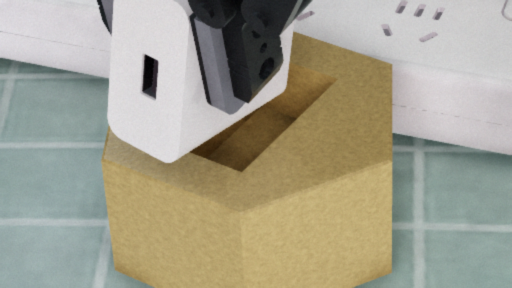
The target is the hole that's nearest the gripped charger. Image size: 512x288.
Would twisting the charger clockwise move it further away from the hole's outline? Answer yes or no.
Yes

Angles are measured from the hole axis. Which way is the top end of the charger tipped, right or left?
It's tipped right.

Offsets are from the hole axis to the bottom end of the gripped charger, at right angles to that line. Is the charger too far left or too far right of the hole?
left

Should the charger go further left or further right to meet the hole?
right

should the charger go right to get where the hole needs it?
yes

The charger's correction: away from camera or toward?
Away from the camera.

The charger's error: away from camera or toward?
Toward the camera.

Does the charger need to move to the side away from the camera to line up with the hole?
Yes

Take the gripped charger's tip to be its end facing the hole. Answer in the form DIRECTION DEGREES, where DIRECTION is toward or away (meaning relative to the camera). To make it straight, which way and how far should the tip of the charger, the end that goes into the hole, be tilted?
away 3

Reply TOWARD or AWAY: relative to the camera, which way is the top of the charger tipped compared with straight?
AWAY
